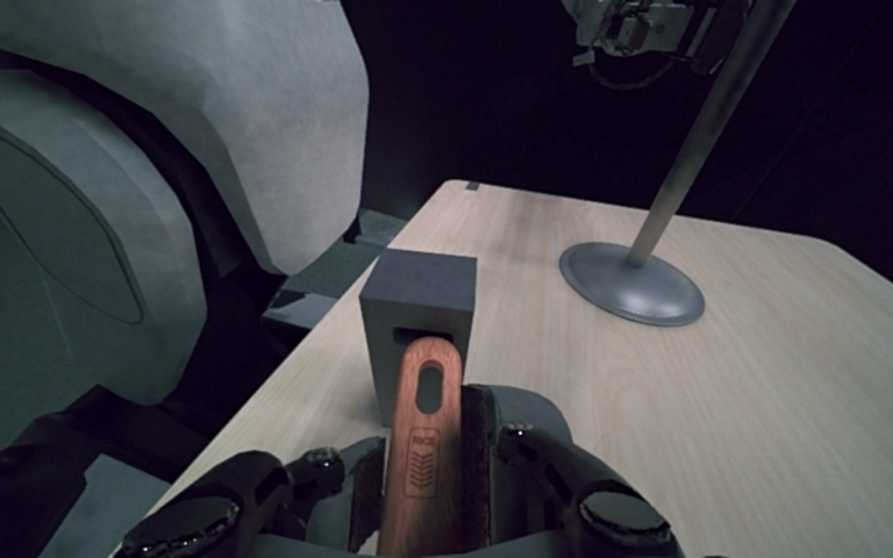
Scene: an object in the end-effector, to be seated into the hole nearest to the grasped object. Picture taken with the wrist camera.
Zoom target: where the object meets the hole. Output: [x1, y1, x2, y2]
[250, 238, 570, 558]
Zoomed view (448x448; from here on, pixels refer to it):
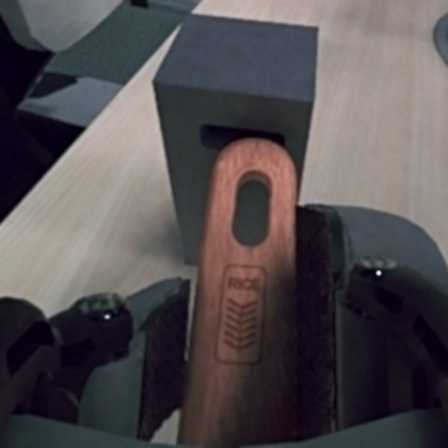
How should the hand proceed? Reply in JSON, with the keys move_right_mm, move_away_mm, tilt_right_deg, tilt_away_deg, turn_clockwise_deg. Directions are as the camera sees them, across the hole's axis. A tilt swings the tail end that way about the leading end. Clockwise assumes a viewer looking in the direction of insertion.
{"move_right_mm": -4.5, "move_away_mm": 3.5, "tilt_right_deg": -7, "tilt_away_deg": -17, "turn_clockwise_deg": -2}
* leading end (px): [256, 141]
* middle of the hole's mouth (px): [242, 141]
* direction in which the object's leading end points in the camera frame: [0.04, -0.83, 0.56]
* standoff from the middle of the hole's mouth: 1.9 mm
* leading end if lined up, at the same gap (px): [241, 146]
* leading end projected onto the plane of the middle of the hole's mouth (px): [257, 137]
